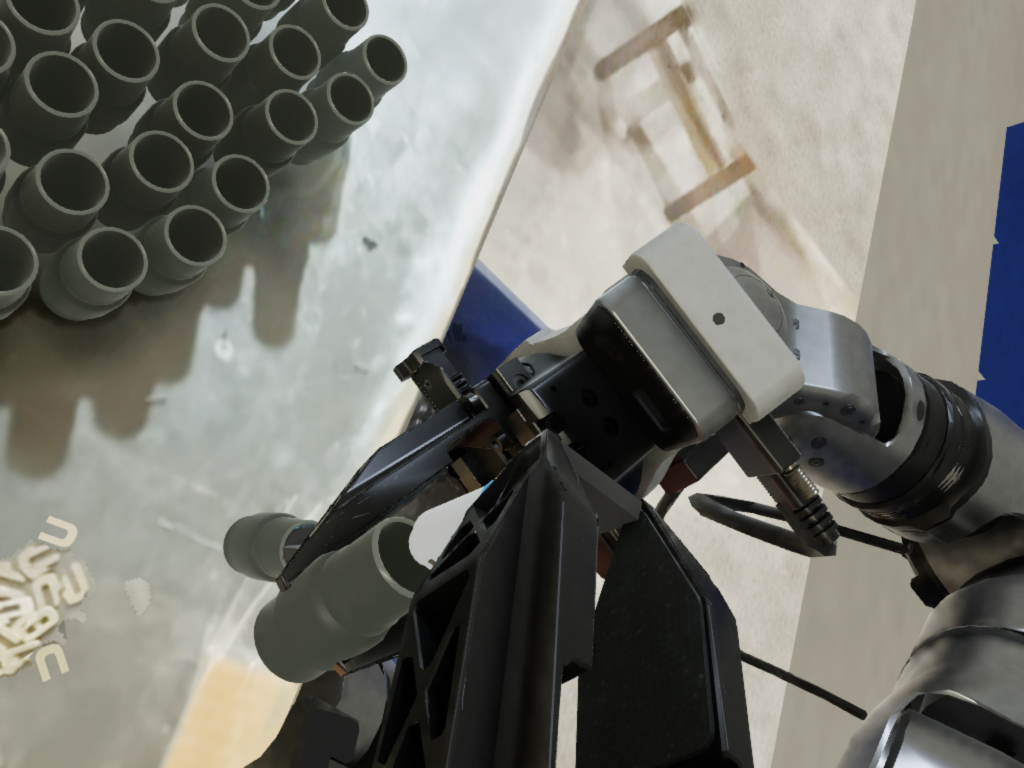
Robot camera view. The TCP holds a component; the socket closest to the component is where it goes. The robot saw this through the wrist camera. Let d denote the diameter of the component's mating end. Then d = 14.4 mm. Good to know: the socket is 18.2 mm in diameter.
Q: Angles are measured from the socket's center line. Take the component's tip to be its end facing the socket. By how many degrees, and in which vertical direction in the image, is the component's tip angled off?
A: 9° up
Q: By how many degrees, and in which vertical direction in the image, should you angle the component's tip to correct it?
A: 9° down
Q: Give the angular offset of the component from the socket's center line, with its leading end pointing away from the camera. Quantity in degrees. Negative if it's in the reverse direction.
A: 16
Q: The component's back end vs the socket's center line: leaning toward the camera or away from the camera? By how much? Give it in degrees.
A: toward, 16°
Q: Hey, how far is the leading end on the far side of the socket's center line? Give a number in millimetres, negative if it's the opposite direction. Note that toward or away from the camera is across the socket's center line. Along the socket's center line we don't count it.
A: 1.7
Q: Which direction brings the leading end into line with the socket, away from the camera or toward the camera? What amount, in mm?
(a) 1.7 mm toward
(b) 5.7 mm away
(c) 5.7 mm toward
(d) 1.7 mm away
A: a
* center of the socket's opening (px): [410, 555]
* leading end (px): [427, 544]
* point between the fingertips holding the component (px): [592, 474]
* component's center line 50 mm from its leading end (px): [571, 491]
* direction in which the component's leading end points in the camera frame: [-0.62, 0.34, 0.71]
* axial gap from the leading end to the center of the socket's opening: 4.4 mm
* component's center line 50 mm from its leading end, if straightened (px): [582, 432]
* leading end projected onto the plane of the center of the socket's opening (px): [415, 553]
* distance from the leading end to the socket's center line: 1.7 mm
